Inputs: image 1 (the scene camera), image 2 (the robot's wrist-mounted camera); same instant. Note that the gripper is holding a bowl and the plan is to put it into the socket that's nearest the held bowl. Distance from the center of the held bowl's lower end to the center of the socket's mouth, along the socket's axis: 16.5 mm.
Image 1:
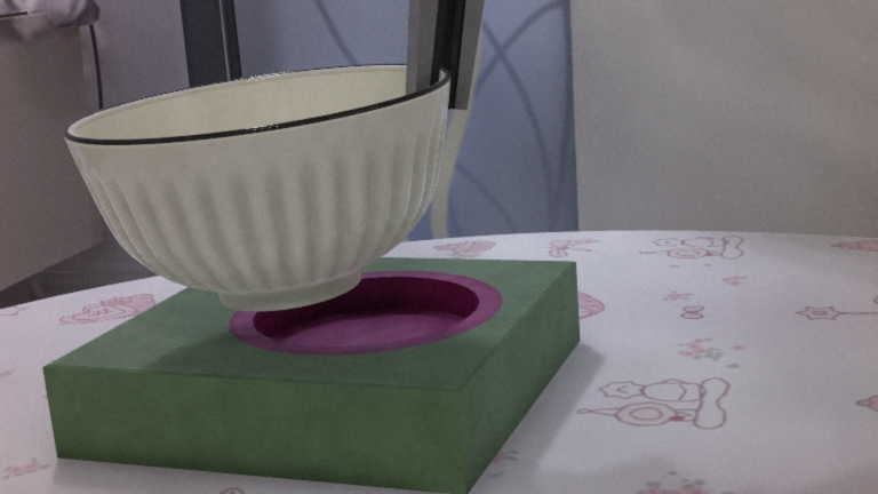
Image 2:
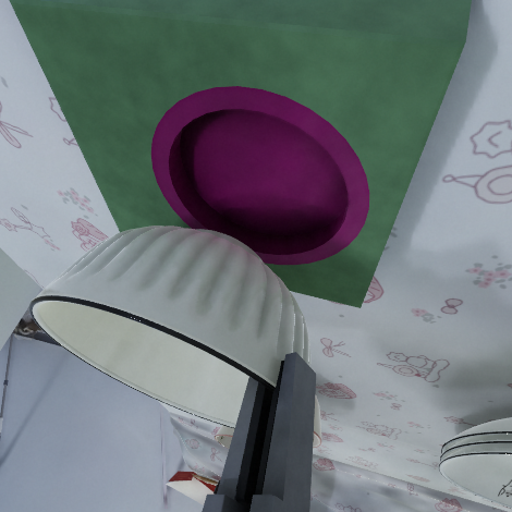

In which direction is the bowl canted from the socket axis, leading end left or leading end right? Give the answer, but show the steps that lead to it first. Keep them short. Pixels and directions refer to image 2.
Leading end at (222, 261)
50 mm back along its center line: (179, 353)
If it were straight, that would be at (182, 353)
The difference has a component of 3.6 px left
At about 2.33 px/mm, that's 3.6 / 2.33 = 1.5 mm
Its back end leans asin(1.5 / 50) = 2° that way, so its leading end points right
=> Right

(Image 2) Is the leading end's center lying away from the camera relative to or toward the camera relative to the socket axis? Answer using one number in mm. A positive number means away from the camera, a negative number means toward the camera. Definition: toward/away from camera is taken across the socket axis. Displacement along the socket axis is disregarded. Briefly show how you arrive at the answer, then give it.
Image 2: leading end at (222, 261), socket at (254, 194)
Image 1: leading end at (291, 287), socket at (366, 308)
Let g be the gap along the axis, d the offset away from image 2's camera, and s the offset to the right in image 2
s ≈ -1.4 mm
In image 2 it looks 34.3 mm out along the axis: 0.74 g + 0.67 d = 34.3
In image 1 it looks 9.2 mm out along the axis: 0.96 g - 0.21 d - 0.2 s = 9.2
Solving: g = 16.5 mm, d = 33.0 mm
=> 33.0

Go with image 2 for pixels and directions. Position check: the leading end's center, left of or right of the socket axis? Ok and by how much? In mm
Left, 1.4 mm

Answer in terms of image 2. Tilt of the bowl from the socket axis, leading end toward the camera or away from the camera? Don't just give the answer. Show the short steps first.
If it were straight, the bowl would be seen about 58° from end-on
It's seen about 60° from end-on
Its back end leans 60 - 58 = 2° away from the camera, so its leading end points toward the camera
=> Toward

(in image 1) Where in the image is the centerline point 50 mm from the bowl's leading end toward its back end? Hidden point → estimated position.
(265, 137)

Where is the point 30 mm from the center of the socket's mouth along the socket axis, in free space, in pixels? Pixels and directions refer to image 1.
(358, 224)

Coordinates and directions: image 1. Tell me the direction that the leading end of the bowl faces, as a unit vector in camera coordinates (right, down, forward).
[0.13, 0.96, 0.26]

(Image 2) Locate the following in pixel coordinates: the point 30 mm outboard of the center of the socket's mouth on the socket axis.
(231, 248)

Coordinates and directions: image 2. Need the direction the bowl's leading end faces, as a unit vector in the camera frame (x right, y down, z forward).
[0.36, -0.84, 0.40]

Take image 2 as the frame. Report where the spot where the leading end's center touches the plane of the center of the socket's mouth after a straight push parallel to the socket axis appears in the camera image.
(233, 236)

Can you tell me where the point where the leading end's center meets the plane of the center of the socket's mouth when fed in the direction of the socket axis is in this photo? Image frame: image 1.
(296, 335)
